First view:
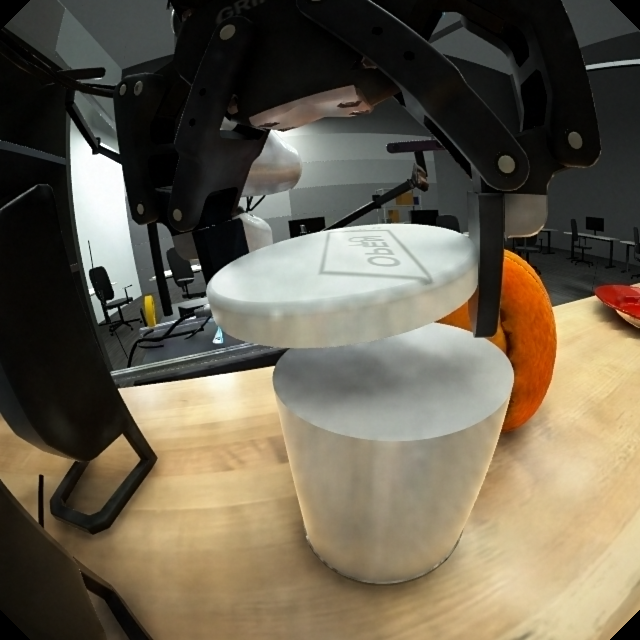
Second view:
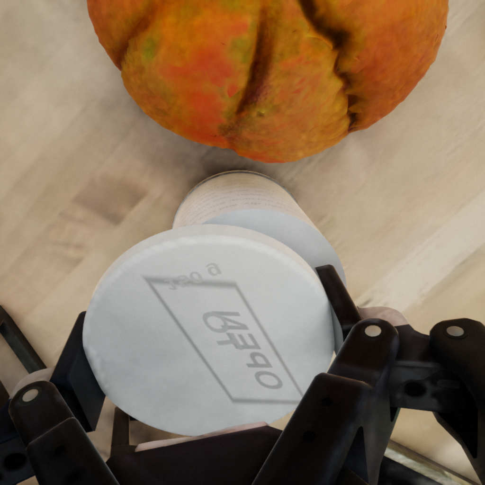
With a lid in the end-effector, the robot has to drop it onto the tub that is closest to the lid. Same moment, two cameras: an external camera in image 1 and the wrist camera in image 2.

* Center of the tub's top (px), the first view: (393, 359)
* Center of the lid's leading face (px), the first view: (342, 277)
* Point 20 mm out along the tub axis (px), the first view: (392, 295)
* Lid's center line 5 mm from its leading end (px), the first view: (339, 261)
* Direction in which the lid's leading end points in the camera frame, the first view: [0.18, 0.88, 0.43]
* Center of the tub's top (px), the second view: (253, 301)
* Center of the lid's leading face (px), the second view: (211, 332)
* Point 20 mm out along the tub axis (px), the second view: (257, 326)
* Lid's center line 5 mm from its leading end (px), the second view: (210, 342)
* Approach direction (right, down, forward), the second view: [-0.06, -0.30, 0.95]
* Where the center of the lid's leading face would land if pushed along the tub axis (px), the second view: (211, 301)
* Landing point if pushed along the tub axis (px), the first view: (347, 351)

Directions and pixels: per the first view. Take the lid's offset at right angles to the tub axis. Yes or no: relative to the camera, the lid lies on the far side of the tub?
Yes

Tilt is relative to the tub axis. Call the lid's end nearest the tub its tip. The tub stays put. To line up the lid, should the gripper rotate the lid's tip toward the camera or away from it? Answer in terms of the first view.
Rotate the tip 8° toward the camera.

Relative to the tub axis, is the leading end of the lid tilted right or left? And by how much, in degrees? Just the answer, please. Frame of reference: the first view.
4° right
